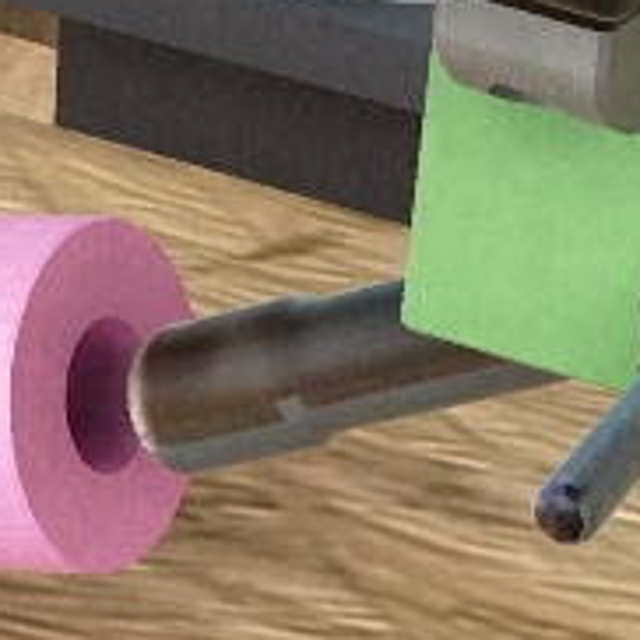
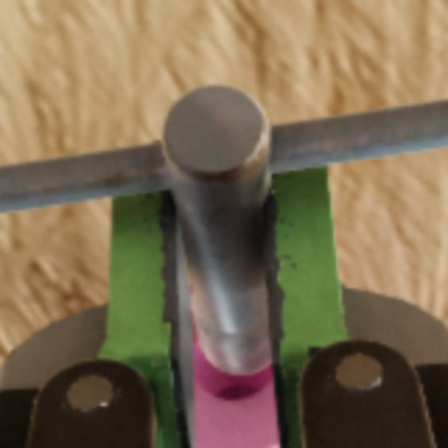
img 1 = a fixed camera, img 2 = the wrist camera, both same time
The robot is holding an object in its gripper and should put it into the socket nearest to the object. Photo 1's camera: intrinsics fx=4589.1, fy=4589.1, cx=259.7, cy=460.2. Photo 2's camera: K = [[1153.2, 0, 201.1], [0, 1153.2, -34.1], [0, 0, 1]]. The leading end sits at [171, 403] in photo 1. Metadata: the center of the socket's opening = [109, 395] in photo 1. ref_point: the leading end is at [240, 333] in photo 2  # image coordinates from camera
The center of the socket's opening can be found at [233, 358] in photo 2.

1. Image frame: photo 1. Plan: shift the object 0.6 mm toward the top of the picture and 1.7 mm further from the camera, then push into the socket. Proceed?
Not yet. Swing the object's tail end 12 degrees toward the bottom of the picture and 6 degrees further from the camera, pivoting on its leading end. Then make that move, and guide it straight in.
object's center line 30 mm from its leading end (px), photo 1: [424, 343]
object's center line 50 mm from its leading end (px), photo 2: [225, 218]
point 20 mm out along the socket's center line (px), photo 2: [226, 295]
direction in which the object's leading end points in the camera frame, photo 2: [0.07, 0.57, 0.82]
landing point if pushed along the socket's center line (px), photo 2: [243, 358]
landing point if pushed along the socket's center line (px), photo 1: [99, 400]
